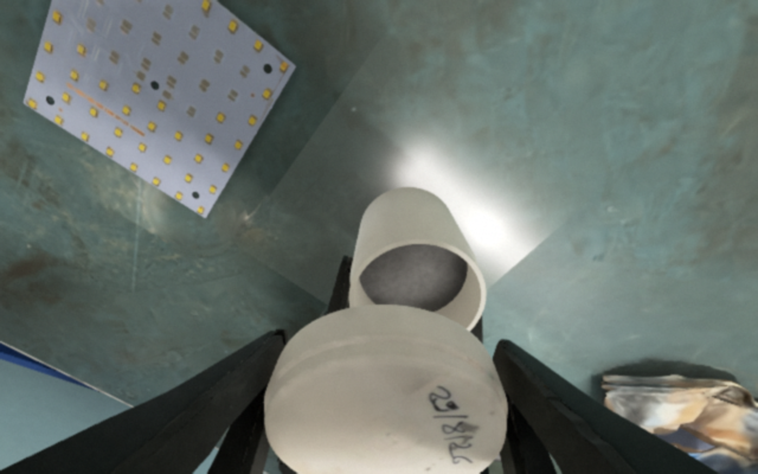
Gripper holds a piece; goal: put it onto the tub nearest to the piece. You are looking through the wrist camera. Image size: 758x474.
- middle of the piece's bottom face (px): [384, 385]
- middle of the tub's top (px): [417, 301]
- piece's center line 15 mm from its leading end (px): [384, 438]
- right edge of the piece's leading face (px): [494, 381]
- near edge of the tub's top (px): [414, 238]
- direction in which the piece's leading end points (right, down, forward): [0.03, -0.49, 0.87]
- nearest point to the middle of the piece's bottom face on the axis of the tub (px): [428, 376]
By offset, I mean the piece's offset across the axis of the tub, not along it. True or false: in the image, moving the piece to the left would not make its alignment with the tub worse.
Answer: False
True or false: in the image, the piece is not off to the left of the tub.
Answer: False
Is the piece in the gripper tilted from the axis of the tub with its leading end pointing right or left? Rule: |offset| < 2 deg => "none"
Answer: none
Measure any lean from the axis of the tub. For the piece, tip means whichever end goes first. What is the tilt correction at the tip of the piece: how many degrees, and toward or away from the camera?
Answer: 5° away from the camera
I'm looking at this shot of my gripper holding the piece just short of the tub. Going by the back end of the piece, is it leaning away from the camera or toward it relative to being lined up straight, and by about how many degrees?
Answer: Away from the camera, 5°
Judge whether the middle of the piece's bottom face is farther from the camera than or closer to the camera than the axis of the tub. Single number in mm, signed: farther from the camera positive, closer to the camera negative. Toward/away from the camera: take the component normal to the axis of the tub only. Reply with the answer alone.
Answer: 2.5
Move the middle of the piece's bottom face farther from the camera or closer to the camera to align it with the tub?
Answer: closer
